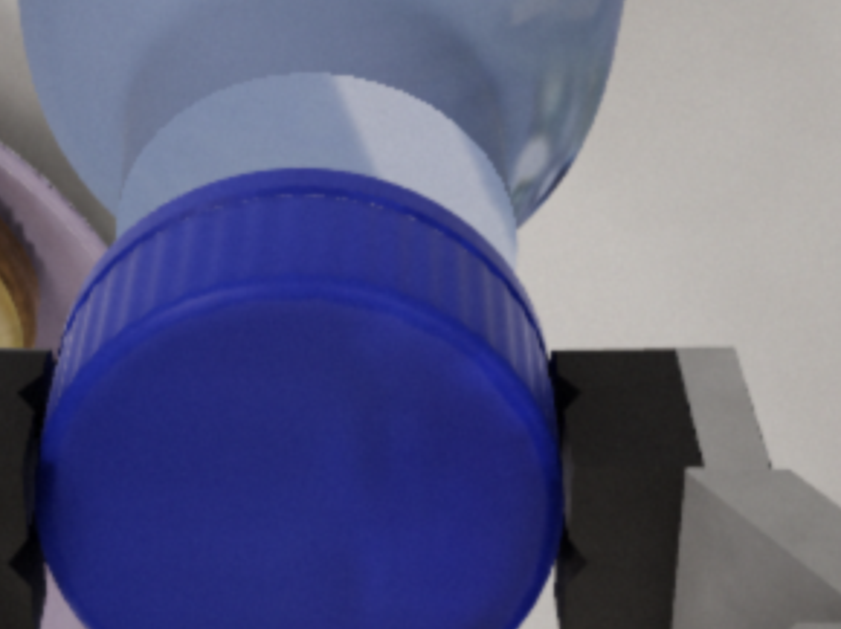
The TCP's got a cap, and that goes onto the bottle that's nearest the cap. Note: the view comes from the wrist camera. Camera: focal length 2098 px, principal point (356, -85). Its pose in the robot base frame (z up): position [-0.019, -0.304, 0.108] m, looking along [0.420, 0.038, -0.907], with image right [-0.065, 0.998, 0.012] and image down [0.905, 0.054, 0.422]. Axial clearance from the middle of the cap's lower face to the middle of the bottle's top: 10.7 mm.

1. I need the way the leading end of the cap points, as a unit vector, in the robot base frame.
[0.11, 0.02, -0.99]
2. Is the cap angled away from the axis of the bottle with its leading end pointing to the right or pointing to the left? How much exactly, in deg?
1° right
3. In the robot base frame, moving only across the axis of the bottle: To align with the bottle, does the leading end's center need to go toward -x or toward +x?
-x
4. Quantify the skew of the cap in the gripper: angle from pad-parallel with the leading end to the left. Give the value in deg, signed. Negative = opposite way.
-1
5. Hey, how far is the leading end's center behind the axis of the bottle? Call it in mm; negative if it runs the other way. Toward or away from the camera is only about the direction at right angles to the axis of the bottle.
7
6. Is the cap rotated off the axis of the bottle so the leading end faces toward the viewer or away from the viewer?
away
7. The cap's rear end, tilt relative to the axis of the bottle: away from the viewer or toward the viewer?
toward
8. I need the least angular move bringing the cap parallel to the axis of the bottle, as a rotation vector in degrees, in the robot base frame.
[-1, 6, 0]
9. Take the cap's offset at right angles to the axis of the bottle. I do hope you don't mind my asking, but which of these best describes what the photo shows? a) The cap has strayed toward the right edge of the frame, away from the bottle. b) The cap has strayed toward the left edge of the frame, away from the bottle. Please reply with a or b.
b
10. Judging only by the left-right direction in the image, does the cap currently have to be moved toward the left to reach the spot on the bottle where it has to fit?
No
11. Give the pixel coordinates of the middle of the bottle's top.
(318, 247)
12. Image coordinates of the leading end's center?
(303, 387)
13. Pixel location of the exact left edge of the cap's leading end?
(57, 382)
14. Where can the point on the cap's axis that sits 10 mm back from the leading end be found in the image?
(300, 455)
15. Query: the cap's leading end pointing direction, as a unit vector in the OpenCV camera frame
[0.00, -0.32, 0.95]
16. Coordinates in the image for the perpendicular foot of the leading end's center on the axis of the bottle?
(318, 321)
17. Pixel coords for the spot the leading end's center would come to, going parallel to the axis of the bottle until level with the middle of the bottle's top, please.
(305, 310)
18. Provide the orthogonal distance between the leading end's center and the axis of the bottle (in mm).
7
